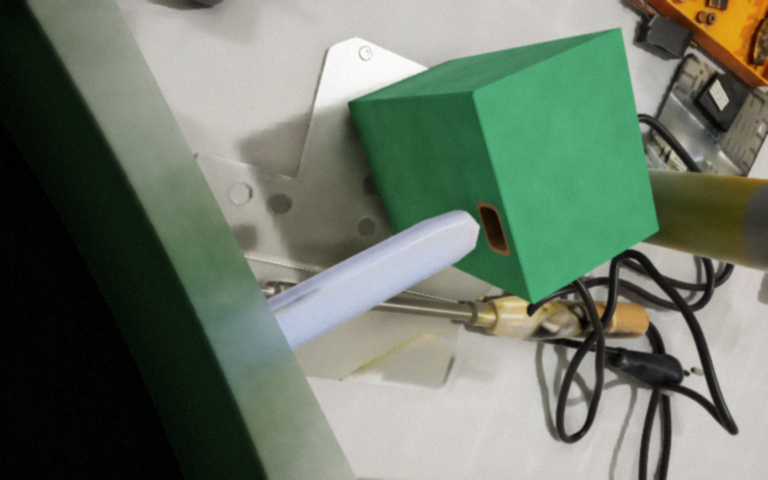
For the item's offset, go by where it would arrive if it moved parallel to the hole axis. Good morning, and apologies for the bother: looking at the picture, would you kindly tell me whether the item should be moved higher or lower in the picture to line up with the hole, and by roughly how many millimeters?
Lower, by 4 mm
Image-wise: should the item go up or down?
Down
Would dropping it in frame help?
Yes
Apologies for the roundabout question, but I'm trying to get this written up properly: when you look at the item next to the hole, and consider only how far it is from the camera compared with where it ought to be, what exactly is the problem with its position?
It's too close to the camera
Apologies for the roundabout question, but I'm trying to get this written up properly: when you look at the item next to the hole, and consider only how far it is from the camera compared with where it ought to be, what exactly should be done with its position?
Move it farther from the camera
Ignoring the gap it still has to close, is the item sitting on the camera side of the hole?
Yes
